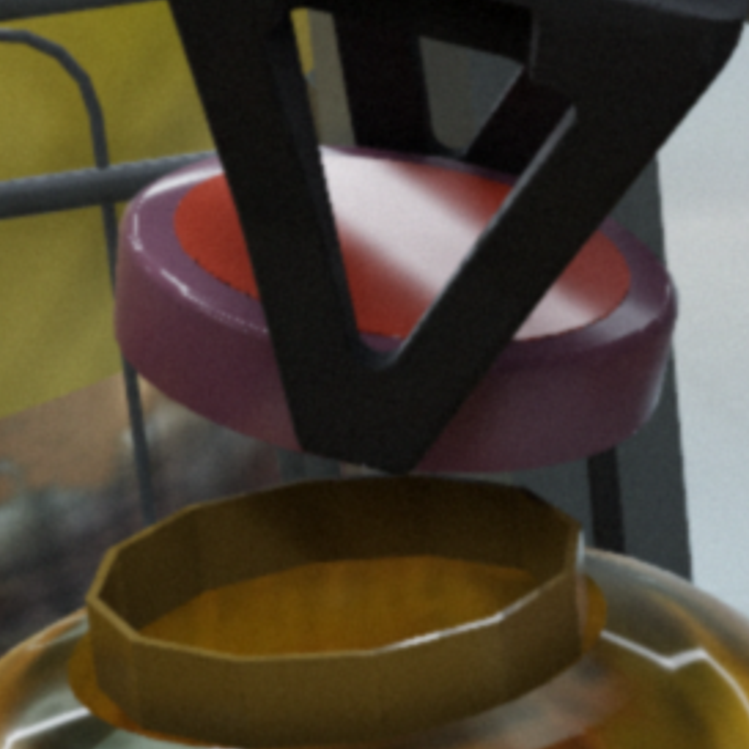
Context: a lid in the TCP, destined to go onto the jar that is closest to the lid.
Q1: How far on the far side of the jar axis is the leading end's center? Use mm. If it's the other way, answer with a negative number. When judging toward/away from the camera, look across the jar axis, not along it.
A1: 34
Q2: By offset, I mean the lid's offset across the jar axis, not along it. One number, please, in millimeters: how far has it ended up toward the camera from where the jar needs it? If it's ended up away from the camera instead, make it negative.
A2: -34 mm
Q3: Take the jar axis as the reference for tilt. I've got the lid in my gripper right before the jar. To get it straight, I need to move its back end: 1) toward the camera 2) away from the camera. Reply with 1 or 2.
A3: 2
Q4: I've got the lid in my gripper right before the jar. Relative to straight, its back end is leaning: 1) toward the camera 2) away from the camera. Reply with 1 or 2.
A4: 1
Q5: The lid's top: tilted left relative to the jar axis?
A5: No
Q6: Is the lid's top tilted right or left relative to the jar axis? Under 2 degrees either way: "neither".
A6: Right
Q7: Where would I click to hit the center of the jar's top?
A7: x=336, y=561
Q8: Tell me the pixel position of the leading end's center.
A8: x=388, y=349
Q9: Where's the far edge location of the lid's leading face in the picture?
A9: x=381, y=243
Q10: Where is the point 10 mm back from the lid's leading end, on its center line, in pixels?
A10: x=399, y=280
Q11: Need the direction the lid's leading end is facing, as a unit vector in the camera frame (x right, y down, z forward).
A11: [-0.16, 0.89, 0.43]
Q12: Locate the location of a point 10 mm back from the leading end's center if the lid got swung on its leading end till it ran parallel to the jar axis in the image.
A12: x=381, y=277
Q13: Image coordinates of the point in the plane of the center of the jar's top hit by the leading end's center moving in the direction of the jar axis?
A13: x=400, y=461
